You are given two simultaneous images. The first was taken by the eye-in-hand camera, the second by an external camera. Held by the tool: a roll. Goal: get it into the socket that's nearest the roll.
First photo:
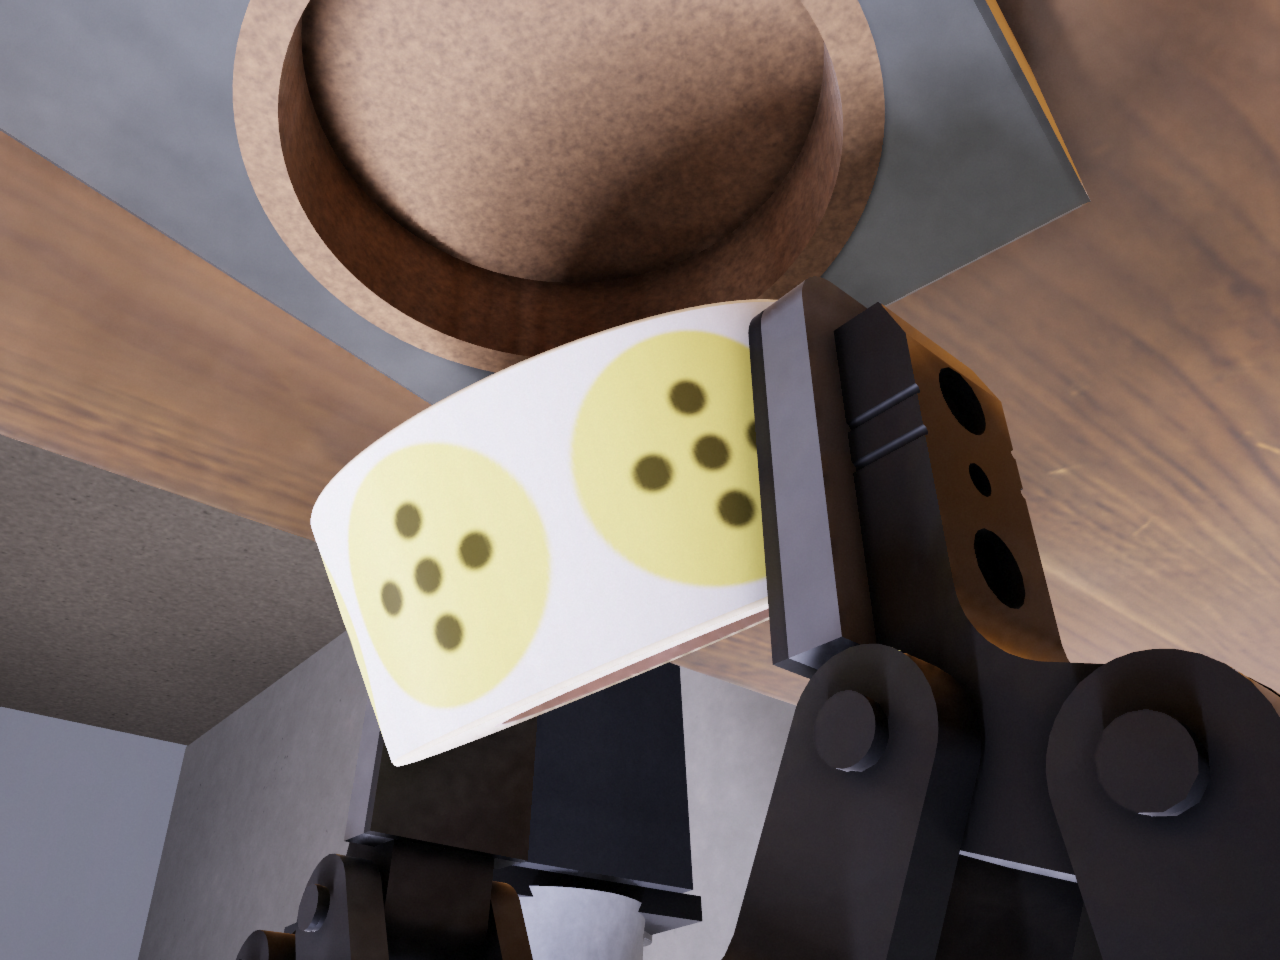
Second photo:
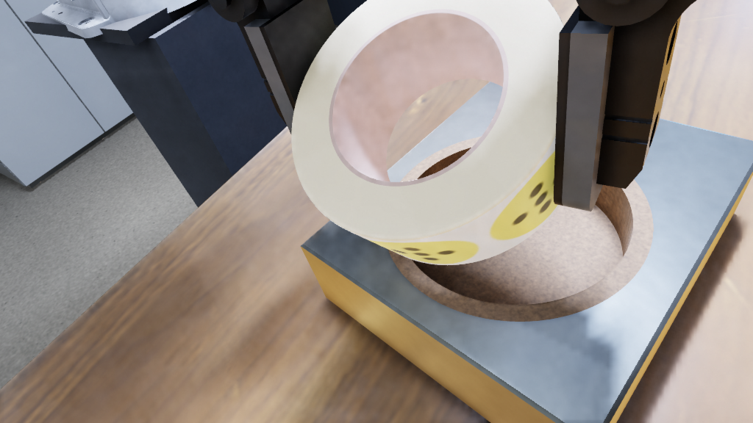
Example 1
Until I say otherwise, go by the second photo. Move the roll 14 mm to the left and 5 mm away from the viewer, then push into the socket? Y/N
No. That move goes the wrong way. Tilt the roll's rear end 14° to the right and 26° away from the viewer, pivoting on its leading end. Shift the roll 14 mm to the right and 5 mm away from the viewer. Then slide it straight in.
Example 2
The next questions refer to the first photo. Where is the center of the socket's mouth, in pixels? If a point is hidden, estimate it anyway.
[566, 173]
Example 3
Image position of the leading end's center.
[577, 438]
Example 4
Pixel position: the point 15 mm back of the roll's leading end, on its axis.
[624, 555]
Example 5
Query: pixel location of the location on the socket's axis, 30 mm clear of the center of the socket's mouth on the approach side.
[563, 354]
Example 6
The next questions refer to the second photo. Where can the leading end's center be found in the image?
[452, 146]
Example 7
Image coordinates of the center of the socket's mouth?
[507, 209]
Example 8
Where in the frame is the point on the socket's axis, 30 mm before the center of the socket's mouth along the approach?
[507, 130]
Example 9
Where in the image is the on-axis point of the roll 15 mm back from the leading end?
[431, 120]
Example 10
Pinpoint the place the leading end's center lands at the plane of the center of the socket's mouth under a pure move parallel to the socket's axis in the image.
[461, 223]
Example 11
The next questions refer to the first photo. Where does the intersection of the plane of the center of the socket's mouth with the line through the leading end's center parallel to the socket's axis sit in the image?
[578, 264]
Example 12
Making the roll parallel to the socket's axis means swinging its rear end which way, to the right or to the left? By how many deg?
22° left
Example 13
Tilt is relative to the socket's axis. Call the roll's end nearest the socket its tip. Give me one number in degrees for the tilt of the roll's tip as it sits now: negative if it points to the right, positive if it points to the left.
+22°
